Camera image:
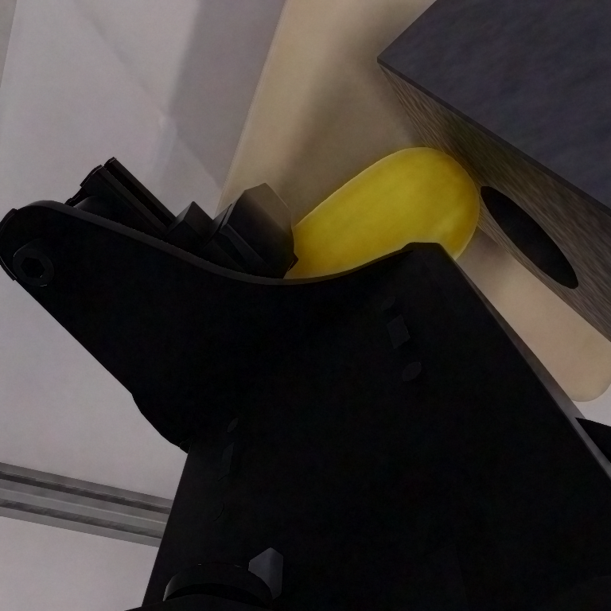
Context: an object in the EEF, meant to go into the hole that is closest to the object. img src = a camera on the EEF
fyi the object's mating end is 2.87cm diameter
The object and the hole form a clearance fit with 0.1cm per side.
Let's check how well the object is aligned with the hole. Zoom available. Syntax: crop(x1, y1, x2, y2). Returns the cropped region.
crop(231, 0, 611, 380)
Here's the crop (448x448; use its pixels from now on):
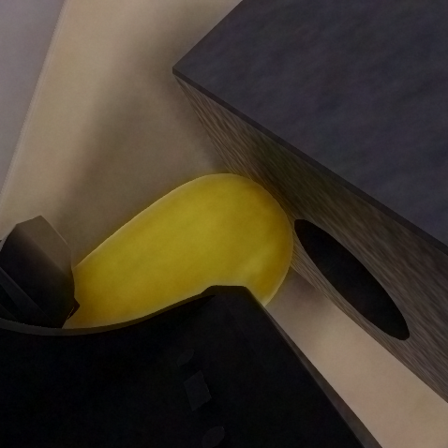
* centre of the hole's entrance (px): x=348, y=279
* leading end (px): x=271, y=200
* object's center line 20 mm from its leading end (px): x=192, y=270
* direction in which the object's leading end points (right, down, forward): [0.74, -0.66, -0.12]
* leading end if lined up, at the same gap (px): x=344, y=283
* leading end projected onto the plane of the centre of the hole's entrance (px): x=275, y=196
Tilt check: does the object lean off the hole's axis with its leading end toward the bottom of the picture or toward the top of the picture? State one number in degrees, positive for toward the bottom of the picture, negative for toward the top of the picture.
-1
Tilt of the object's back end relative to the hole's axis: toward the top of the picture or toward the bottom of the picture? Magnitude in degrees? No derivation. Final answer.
1° down
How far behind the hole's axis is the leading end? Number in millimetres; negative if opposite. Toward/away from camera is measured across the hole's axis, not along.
-1.2
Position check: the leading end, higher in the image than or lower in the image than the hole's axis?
higher
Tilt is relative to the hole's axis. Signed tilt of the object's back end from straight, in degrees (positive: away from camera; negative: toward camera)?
-4°
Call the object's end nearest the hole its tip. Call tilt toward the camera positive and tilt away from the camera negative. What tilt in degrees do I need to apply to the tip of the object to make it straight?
+4°
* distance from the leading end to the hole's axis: 21.4 mm
